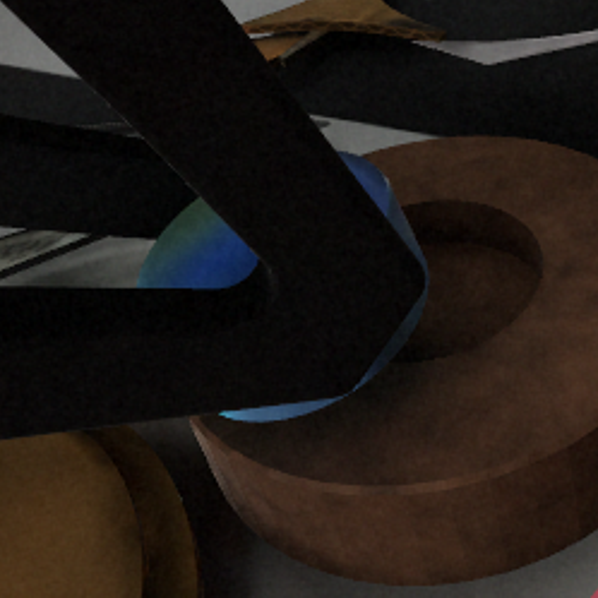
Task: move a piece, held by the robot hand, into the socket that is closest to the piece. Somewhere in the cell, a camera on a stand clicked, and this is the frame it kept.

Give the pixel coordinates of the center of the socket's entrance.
(420, 273)
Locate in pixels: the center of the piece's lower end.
(306, 313)
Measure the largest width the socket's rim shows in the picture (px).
246
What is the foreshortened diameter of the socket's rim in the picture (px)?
156
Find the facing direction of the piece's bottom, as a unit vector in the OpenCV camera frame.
[0.34, 0.76, 0.56]
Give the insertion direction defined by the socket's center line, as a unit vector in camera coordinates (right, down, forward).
[0.19, 0.82, 0.54]
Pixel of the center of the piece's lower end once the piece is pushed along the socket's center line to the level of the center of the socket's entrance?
(317, 344)
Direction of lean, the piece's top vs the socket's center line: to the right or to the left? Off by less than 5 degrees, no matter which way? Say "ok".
left
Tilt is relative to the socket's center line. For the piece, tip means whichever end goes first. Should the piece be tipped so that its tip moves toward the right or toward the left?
Its tip should move toward the left.
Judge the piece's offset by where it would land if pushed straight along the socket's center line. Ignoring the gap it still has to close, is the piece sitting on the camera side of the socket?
Yes
